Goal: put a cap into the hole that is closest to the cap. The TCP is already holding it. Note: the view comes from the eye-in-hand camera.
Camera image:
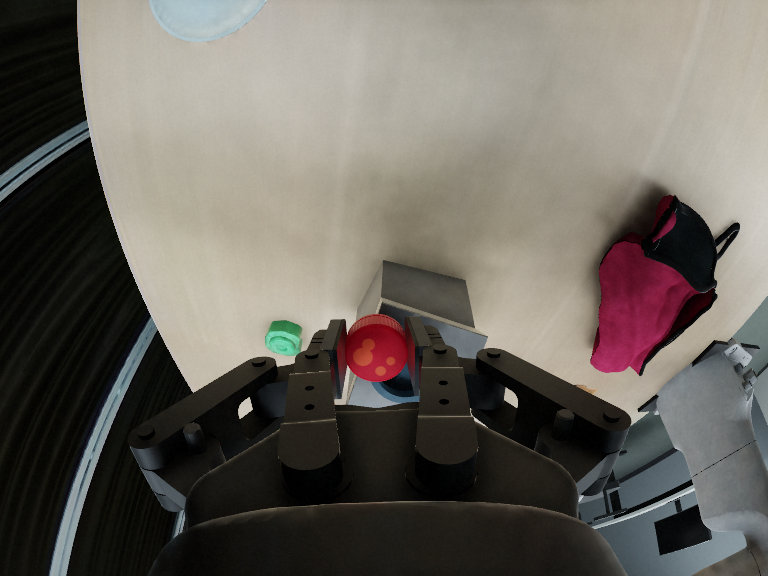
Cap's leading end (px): (376, 342)
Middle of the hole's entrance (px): (406, 368)
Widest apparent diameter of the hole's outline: 63 px
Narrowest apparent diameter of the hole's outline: 59 px
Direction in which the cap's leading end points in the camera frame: [-0.04, -0.21, 0.98]
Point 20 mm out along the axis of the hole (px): (410, 381)
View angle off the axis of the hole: 18°
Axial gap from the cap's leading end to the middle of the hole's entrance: 4.9 mm
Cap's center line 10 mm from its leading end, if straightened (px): (376, 347)
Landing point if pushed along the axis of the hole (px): (376, 340)
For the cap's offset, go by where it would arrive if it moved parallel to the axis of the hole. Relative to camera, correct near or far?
Far
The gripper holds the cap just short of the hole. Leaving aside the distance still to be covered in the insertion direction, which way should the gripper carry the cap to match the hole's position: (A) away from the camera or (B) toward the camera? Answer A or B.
A
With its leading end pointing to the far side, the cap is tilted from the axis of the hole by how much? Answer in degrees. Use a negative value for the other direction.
-9
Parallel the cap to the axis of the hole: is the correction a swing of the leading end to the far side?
Yes
